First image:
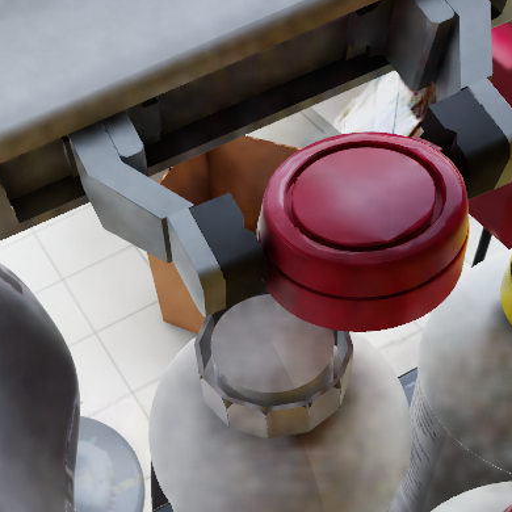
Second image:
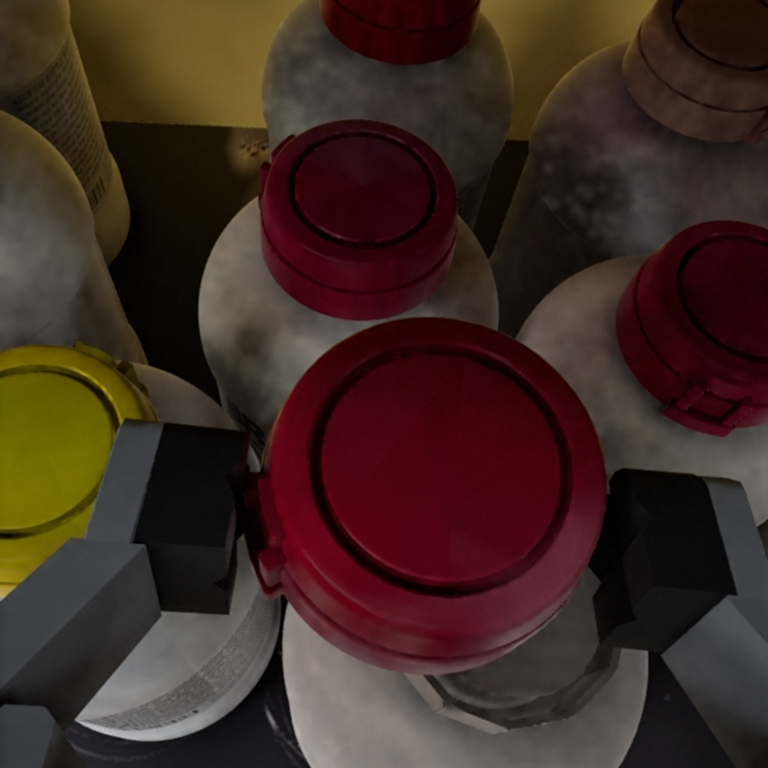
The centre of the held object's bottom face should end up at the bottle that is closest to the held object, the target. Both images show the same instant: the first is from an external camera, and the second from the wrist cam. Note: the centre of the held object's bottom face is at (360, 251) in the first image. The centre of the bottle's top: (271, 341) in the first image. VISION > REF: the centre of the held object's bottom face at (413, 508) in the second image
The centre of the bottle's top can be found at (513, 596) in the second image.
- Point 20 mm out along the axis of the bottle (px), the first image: (268, 290)
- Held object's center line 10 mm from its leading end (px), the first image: (363, 219)
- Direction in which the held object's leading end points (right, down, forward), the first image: [0.19, 0.54, 0.82]
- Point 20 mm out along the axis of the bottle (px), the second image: (547, 567)
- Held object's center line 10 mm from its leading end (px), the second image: (423, 484)
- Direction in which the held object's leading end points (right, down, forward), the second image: [-0.10, 0.44, 0.89]
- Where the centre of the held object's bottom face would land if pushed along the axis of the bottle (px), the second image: (393, 556)
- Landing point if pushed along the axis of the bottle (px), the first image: (353, 323)
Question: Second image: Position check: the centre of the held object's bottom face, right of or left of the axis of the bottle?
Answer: Left
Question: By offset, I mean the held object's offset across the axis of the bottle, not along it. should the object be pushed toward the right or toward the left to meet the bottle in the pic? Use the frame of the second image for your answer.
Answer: toward the right
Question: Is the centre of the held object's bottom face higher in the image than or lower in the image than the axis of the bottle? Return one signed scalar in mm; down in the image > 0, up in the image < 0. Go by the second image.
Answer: -6.2
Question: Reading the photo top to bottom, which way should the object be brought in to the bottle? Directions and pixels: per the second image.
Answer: Toward the bottom
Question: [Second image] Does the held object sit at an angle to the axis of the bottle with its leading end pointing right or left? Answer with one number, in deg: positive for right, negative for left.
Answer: -0.5
